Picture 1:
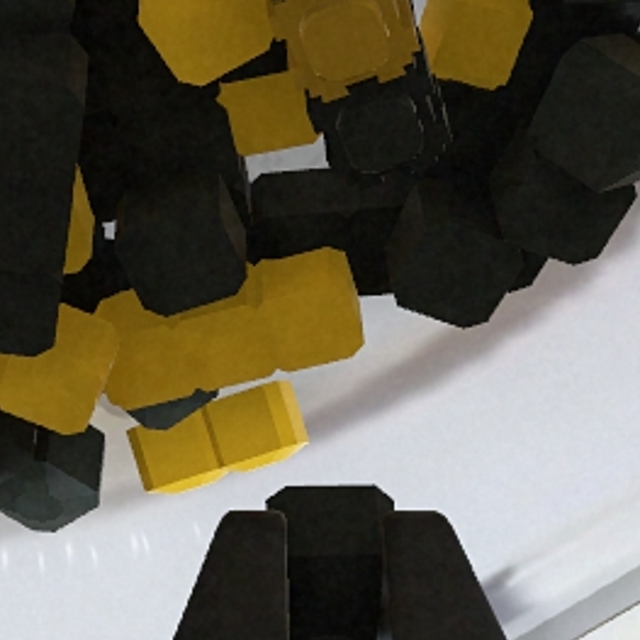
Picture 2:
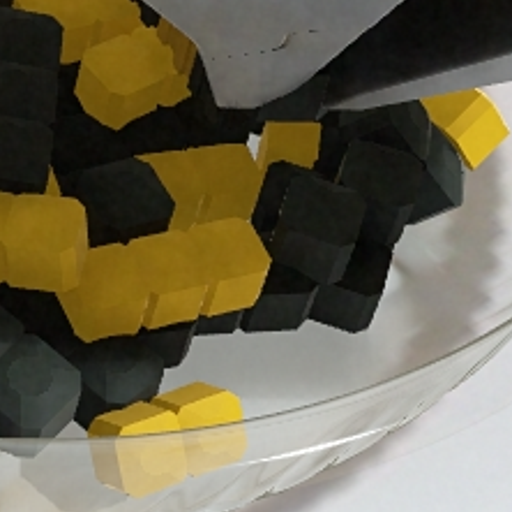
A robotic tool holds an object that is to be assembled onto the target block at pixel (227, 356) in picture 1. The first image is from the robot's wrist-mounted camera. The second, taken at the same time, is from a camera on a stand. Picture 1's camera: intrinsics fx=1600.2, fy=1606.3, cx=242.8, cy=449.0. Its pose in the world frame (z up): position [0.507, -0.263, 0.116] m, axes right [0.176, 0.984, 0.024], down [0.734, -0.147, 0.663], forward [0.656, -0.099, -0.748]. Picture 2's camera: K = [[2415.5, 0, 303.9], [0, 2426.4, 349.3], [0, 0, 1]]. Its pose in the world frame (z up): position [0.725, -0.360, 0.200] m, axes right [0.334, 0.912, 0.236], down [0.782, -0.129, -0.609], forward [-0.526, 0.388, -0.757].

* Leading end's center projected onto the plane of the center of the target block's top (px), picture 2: (229, 238)
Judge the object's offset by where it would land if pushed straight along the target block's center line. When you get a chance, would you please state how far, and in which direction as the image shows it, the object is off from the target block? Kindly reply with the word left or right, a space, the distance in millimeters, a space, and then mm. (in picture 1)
right 6.6 mm
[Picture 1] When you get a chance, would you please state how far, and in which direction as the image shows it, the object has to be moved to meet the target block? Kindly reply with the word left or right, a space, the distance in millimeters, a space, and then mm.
left 6.6 mm
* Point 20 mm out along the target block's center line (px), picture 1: (232, 536)
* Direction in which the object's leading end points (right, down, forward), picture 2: [-0.21, 0.60, 0.77]
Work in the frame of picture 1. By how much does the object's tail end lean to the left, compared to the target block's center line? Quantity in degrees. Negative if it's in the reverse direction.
1.6
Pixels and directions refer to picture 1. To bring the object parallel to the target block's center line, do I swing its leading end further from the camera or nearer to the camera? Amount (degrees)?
Further, 0.3°
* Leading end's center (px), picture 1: (328, 531)
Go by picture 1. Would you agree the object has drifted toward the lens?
Yes
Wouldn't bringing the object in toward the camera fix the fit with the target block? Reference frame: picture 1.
No
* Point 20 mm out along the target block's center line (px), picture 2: (212, 120)
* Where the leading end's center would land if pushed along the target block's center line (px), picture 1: (310, 330)
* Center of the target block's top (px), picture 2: (171, 255)
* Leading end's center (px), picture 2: (278, 89)
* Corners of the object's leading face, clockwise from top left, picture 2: (228, 56), (312, 57), (329, 122), (243, 121)
